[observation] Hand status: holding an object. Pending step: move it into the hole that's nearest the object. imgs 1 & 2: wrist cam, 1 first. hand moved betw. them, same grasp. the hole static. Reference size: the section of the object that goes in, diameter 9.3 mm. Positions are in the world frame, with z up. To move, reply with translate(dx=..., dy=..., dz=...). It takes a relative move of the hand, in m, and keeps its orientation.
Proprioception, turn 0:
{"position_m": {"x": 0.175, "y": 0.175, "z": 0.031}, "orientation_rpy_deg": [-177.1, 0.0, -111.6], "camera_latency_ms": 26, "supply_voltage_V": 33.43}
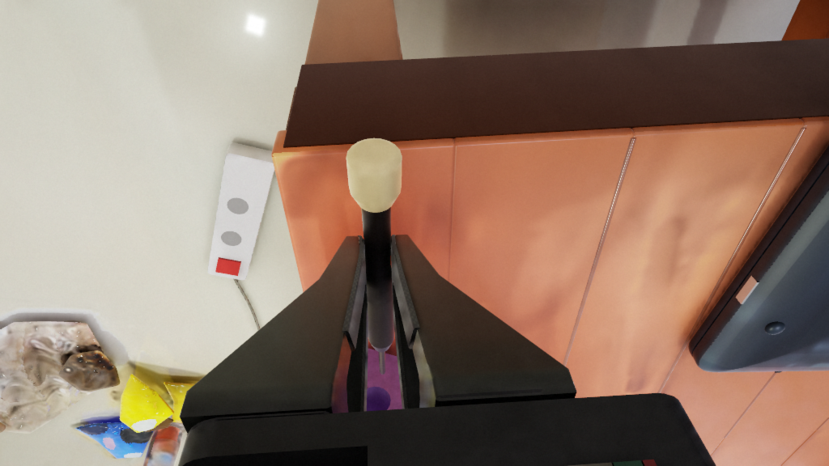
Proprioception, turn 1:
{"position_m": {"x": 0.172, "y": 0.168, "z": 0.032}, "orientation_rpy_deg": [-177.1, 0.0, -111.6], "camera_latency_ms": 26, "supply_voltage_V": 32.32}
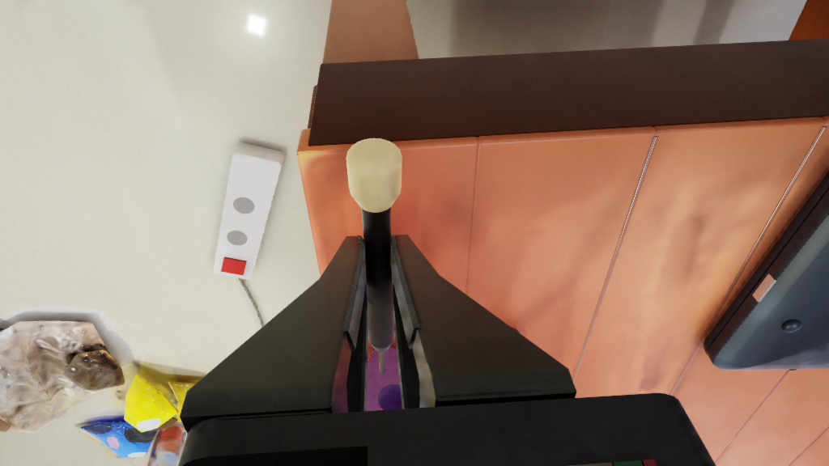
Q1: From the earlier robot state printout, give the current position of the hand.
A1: {"x": 0.172, "y": 0.168, "z": 0.032}

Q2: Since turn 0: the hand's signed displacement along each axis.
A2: {"x": -0.003, "y": -0.007, "z": 0.001}

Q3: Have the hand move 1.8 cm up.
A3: translate(dx=0.000, dy=0.000, dz=0.018)
